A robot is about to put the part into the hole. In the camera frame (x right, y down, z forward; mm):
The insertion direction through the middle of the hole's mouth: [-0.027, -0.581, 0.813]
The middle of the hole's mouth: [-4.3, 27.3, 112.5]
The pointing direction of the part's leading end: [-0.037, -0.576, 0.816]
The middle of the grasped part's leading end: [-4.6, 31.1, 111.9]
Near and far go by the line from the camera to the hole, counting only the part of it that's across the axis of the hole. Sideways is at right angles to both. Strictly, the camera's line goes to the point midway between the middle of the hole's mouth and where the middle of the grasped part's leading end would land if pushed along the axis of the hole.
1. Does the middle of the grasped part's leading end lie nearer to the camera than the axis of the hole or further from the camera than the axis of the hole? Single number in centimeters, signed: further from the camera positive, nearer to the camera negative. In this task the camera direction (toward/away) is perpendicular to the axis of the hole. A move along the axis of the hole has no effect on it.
0.27

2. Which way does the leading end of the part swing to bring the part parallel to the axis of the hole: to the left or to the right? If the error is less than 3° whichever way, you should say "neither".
neither

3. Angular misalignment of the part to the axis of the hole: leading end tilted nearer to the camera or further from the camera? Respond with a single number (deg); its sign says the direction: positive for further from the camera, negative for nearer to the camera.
0
